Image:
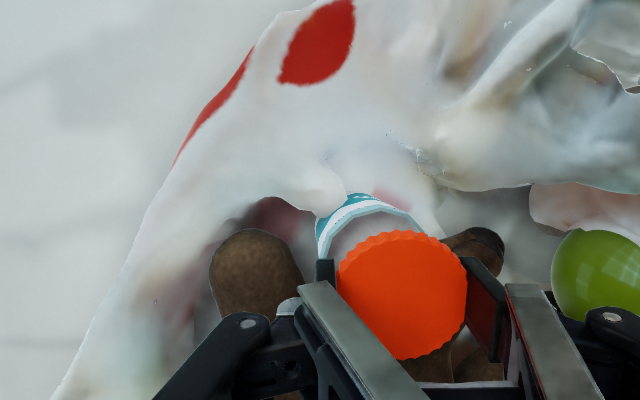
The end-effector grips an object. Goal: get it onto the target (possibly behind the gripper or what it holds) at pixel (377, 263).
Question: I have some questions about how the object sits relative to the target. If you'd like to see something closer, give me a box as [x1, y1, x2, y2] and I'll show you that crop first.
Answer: [260, 170, 490, 400]
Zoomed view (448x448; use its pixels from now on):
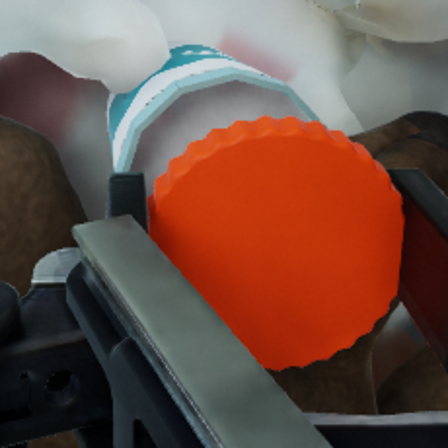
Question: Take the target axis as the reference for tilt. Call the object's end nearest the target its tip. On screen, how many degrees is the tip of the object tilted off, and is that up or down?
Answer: 3°, up
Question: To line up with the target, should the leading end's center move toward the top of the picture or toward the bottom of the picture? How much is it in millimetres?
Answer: 8.3 mm up
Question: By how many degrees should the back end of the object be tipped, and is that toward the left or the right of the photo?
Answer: 7°, toward the right.
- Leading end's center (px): (268, 236)
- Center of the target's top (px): (229, 181)
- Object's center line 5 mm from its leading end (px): (273, 249)
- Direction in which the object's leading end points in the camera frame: [-0.01, -0.28, 0.96]
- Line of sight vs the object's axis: 30 degrees
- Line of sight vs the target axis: 26 degrees
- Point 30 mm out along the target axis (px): (275, 246)
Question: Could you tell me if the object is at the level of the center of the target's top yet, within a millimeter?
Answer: No
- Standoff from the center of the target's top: 9.1 mm
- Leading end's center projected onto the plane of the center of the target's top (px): (254, 217)
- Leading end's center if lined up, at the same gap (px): (241, 198)
